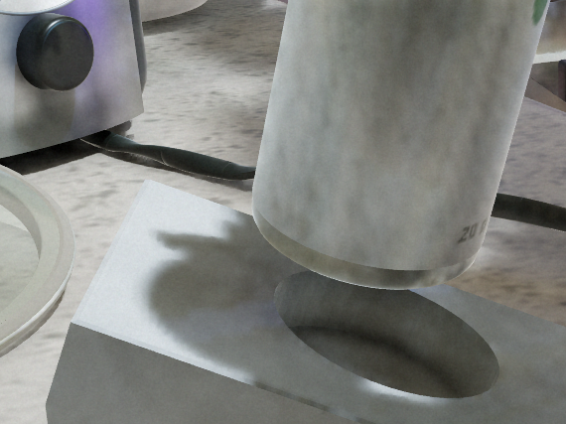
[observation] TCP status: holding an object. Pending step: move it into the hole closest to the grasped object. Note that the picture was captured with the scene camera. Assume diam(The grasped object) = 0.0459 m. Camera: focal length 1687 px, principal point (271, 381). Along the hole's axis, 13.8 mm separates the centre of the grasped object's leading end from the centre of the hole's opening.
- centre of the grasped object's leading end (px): (362, 238)
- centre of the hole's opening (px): (387, 331)
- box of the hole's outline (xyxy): [274, 269, 499, 398]
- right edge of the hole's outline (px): (499, 375)
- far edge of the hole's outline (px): (403, 287)
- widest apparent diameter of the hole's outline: 240 px
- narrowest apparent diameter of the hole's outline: 98 px
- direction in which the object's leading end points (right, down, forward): [-0.18, 0.83, 0.53]
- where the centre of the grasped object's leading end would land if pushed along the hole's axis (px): (338, 298)
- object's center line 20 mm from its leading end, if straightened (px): (397, 146)
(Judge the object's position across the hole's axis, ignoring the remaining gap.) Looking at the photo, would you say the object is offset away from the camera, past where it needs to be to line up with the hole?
Yes
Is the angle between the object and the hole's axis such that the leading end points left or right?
right
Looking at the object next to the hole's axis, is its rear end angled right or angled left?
left
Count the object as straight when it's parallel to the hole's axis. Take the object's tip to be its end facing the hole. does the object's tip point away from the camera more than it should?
yes
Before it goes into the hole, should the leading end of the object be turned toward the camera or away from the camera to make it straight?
toward
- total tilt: 9°
